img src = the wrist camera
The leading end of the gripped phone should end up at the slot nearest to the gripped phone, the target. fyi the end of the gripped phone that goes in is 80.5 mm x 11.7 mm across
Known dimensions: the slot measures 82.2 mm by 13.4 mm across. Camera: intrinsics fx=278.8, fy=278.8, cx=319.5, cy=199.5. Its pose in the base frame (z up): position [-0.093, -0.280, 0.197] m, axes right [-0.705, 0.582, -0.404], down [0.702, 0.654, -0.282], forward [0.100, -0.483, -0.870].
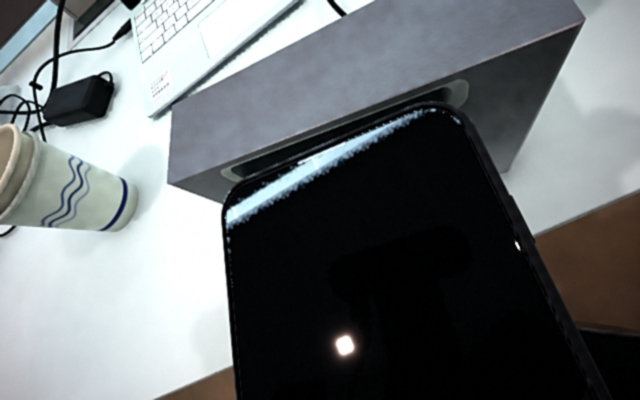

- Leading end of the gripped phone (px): (323, 149)
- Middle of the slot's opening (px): (329, 141)
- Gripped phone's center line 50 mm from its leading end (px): (365, 315)
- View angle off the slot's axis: 57 degrees
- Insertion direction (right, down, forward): [-0.13, -0.92, 0.36]
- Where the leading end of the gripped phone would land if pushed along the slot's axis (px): (320, 128)
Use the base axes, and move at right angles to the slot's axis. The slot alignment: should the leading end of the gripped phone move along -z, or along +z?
-z
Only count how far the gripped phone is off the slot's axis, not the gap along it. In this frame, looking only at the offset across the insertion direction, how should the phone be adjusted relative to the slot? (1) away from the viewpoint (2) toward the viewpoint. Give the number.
1
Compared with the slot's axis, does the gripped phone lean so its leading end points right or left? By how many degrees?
Left, 4 degrees
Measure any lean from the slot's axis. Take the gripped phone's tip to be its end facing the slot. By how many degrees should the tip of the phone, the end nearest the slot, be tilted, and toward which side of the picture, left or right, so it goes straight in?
4° to the right
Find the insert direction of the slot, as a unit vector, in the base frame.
[-0.52, -0.86, 0.00]
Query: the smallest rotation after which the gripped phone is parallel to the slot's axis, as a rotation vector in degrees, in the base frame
[1, -1, -4]
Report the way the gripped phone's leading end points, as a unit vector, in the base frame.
[-0.46, -0.89, 0.02]
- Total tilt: 4 degrees
